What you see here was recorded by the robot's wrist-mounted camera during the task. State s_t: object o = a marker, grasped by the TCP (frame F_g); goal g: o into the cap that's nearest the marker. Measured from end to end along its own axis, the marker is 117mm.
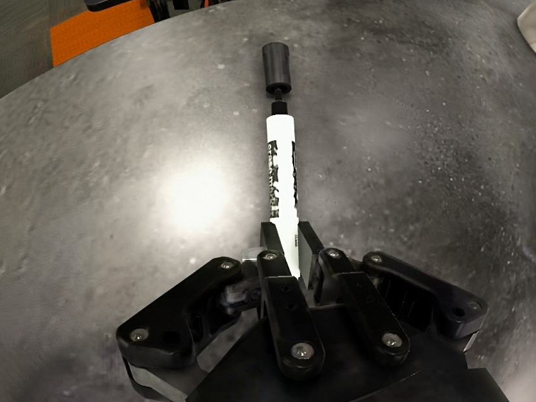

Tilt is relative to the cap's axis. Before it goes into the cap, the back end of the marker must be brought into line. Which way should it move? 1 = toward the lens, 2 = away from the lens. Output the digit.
1

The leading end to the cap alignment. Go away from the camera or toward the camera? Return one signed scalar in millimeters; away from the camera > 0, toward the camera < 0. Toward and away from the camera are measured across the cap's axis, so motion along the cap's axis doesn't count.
5.2

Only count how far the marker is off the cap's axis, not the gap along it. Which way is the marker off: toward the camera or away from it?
Toward the camera, 5.2 mm.
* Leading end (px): x=278, y=88
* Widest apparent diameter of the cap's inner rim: 17 px
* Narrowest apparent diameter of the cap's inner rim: 8 px
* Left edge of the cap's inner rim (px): x=270, y=89
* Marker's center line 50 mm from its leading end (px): x=282, y=167
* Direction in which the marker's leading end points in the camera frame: [-0.02, -1.00, 0.08]
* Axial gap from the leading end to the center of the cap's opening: 2.5 mm
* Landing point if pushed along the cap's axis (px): x=277, y=84
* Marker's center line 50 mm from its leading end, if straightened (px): x=283, y=166
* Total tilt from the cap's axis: 2°
